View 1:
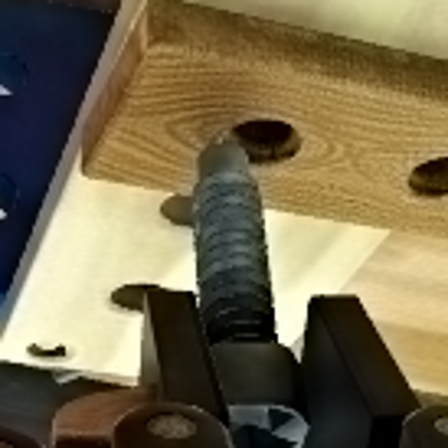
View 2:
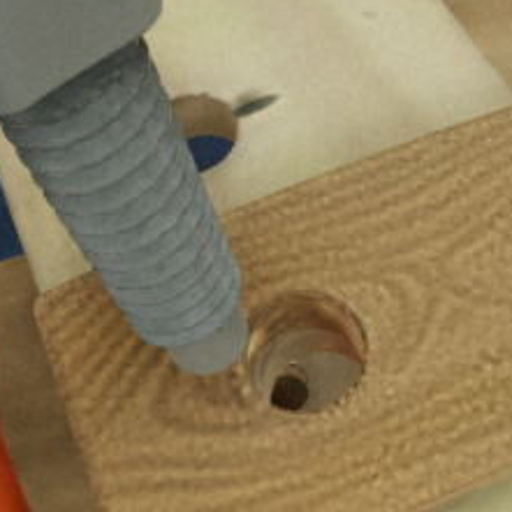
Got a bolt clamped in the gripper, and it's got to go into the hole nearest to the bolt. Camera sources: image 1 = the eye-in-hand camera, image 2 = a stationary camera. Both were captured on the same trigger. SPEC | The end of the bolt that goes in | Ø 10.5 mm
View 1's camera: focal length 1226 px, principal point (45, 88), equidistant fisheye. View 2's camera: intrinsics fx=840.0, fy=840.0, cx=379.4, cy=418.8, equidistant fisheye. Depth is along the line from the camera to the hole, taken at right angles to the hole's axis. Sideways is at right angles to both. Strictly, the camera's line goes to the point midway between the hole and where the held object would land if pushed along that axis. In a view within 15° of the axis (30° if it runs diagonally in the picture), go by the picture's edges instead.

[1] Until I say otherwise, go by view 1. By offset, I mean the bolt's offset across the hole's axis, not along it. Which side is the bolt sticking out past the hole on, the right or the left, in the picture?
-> left
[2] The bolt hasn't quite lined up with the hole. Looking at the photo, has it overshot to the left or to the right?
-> It has overshot to the left.
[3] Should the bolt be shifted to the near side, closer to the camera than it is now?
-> No
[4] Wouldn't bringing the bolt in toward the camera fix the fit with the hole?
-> No
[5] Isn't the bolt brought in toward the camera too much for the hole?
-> Yes
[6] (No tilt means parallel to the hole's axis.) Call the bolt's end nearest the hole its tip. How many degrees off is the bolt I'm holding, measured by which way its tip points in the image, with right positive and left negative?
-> -2°
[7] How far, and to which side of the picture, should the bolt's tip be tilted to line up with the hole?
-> 2° to the right
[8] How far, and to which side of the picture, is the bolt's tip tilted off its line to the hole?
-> 2° to the left
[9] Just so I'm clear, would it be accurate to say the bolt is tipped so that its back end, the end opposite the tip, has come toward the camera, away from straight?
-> Yes
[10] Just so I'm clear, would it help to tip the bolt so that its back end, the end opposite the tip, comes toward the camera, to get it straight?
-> No
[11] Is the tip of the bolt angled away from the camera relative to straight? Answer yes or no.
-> yes
